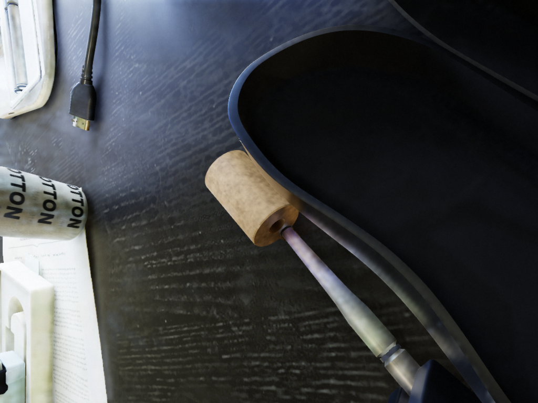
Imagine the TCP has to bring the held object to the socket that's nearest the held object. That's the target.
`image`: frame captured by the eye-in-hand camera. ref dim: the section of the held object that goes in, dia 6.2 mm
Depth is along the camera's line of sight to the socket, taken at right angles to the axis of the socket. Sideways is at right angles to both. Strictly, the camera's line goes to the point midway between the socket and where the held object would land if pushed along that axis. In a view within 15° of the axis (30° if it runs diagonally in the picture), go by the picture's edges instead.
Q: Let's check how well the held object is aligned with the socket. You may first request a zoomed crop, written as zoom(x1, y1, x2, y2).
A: zoom(240, 190, 340, 290)
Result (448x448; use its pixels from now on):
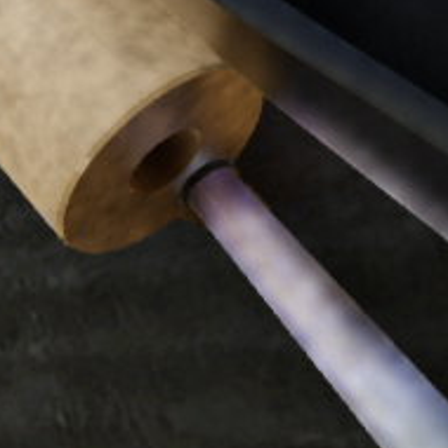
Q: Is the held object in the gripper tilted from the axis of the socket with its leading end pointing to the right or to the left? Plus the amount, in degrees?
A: 2 degrees right
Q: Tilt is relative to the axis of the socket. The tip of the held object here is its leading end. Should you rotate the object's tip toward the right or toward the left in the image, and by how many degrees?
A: Toward the left, 2°
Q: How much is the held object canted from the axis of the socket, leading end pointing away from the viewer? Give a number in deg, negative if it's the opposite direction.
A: -2
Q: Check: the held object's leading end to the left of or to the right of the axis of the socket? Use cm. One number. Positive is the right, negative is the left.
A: 0.16
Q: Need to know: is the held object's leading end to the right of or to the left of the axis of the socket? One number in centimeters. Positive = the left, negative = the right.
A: -0.16
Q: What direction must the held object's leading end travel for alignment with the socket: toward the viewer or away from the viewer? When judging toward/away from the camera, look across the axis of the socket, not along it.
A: Toward
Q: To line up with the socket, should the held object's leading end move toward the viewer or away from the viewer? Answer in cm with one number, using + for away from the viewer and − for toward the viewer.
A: -0.77
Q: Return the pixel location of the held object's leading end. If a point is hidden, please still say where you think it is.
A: (203, 179)
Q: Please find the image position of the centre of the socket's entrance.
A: (165, 162)
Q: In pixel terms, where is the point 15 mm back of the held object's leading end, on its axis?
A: (304, 297)
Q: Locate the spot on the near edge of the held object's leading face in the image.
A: (194, 170)
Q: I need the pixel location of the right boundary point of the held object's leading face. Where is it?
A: (228, 157)
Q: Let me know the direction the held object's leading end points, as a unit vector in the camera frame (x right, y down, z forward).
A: [-0.58, -0.68, 0.45]
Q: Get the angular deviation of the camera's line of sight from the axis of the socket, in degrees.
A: 65
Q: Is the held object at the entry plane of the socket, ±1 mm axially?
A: Yes
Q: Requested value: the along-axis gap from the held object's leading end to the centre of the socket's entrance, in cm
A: 0.04
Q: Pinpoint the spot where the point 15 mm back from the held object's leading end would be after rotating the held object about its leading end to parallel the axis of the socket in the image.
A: (307, 293)
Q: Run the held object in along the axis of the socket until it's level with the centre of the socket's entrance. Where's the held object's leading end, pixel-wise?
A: (200, 176)
